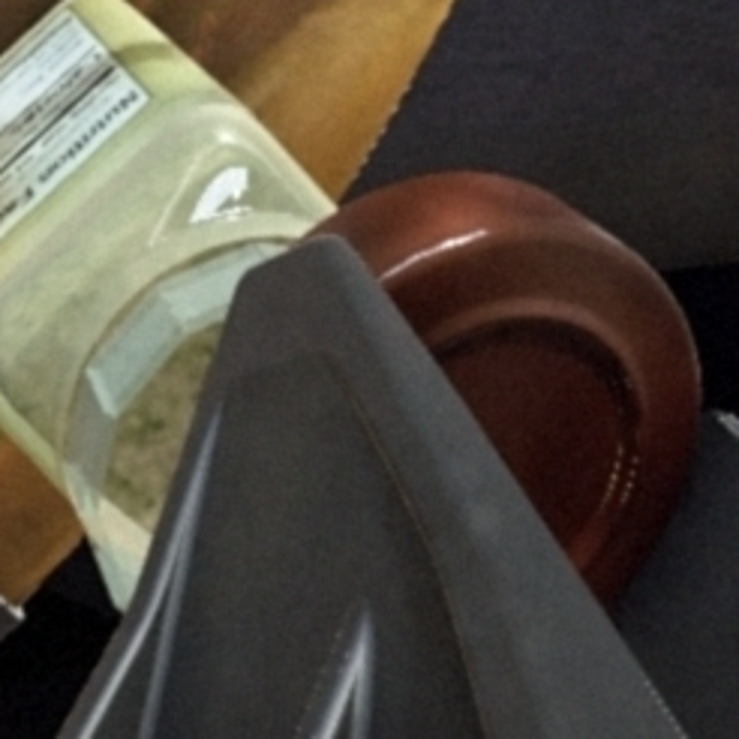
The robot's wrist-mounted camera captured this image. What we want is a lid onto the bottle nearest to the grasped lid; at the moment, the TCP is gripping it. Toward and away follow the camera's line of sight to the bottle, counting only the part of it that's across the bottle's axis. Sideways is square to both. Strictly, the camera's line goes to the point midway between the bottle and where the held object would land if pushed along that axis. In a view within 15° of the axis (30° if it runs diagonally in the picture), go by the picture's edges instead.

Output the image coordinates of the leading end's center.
[422, 403]

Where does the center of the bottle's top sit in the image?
[287, 472]

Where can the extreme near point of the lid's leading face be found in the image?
[301, 232]

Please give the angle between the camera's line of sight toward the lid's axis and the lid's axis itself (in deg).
41°

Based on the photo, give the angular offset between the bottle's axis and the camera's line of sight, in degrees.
36°

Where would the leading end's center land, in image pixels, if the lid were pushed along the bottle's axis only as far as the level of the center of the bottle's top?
[393, 371]

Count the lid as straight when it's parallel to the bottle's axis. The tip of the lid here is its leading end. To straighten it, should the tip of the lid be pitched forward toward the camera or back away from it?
The tip should be pitched back away from the camera.

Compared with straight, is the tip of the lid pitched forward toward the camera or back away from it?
The tip is pitched forward toward the camera.

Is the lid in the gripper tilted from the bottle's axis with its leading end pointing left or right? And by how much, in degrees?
0°

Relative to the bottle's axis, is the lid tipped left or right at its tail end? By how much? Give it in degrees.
0°

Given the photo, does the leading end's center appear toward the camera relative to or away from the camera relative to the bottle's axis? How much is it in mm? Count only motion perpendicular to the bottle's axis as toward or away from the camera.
Toward, 1.2 mm

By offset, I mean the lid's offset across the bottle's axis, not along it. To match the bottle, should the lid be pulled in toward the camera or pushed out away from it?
Pushed out

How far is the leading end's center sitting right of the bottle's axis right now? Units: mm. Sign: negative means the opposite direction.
13.6
